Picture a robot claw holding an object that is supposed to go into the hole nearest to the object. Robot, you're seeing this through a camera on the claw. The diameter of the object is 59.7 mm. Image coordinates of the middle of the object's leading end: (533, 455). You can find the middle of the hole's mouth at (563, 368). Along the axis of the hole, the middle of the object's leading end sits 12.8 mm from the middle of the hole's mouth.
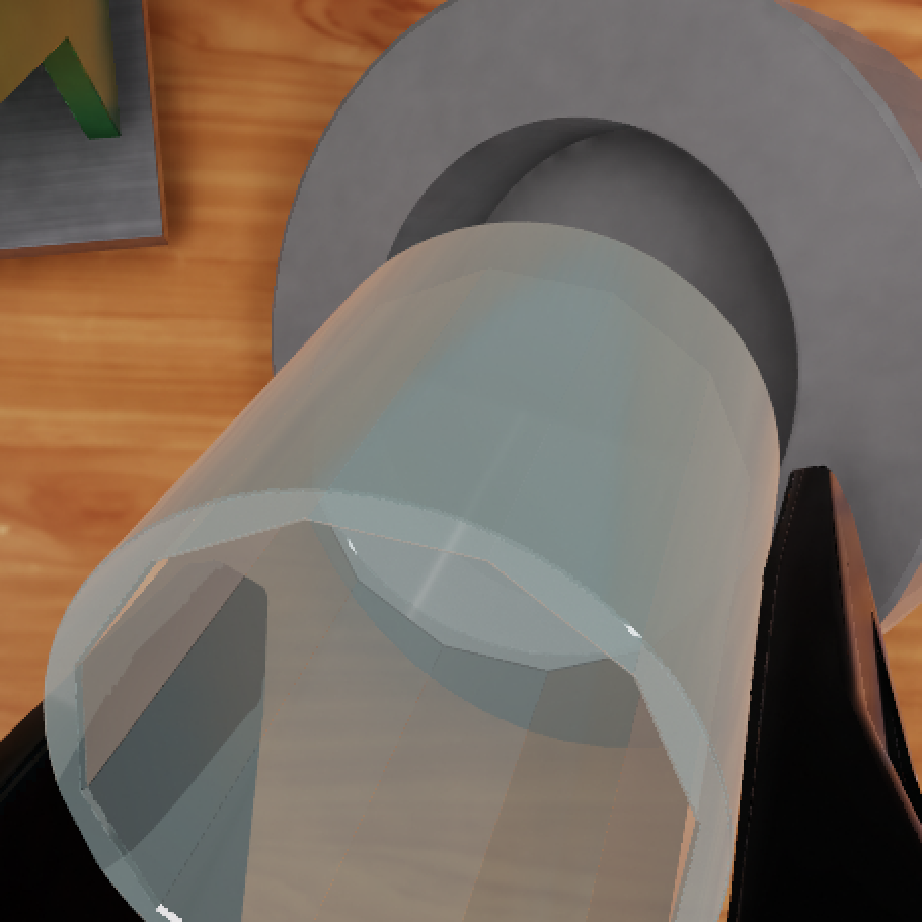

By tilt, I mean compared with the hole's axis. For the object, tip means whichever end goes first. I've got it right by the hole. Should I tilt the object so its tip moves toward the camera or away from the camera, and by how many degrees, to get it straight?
Tip toward the camera, 14°
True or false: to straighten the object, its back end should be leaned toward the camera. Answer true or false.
false
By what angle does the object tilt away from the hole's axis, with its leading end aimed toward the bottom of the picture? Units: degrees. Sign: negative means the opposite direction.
-22
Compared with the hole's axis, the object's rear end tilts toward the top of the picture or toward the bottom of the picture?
down
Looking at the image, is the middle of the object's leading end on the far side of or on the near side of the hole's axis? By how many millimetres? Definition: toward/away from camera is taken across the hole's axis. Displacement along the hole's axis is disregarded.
1 mm to the near side
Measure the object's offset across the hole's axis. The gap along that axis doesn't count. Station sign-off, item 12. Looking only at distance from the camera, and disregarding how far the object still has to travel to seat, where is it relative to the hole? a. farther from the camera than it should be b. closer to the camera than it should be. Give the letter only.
b
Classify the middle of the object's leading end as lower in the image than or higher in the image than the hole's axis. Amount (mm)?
10 mm lower
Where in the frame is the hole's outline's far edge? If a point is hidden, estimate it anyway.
(376, 411)
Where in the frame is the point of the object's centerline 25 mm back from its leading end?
(485, 557)
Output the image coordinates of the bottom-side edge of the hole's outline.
(612, 606)
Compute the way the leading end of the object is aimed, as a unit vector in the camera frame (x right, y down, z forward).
[0.25, -0.46, 0.85]
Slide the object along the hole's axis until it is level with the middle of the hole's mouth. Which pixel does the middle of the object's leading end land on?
(583, 442)
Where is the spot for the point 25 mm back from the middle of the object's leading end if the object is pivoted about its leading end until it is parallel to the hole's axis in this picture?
(415, 485)
